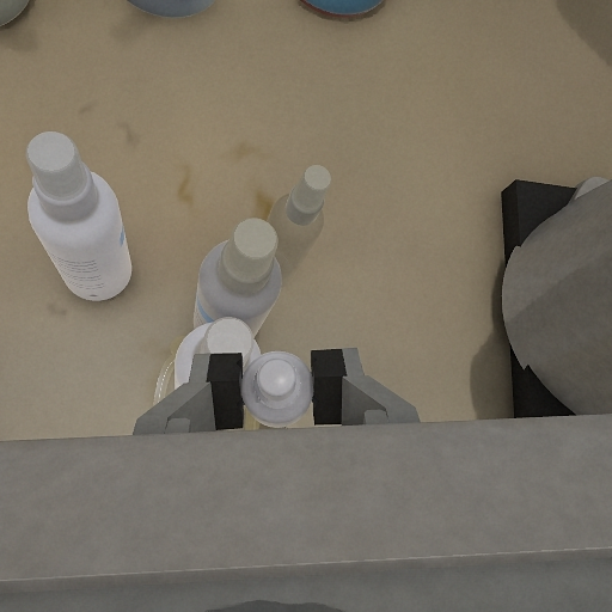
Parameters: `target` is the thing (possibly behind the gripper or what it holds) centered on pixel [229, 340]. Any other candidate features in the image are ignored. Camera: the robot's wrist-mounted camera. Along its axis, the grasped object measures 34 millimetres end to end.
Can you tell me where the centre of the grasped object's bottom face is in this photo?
x=277, y=393
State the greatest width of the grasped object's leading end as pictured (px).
68 px
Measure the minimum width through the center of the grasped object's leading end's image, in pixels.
67 px
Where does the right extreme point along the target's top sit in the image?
x=253, y=341
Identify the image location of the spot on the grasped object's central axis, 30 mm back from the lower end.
x=277, y=378
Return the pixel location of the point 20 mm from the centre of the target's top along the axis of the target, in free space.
x=235, y=327
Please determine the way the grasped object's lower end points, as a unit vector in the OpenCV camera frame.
[-0.04, 0.27, 0.96]
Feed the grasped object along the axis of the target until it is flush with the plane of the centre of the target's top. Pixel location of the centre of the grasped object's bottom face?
x=272, y=397
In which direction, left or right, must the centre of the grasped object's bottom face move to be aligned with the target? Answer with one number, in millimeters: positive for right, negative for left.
-15.1
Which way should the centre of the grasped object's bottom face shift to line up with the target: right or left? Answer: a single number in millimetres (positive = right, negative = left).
-15.1
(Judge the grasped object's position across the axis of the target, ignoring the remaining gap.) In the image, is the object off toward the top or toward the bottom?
Bottom
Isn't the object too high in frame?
No
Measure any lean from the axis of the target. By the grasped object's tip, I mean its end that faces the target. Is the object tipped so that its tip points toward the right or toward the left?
Its tip points toward the right.
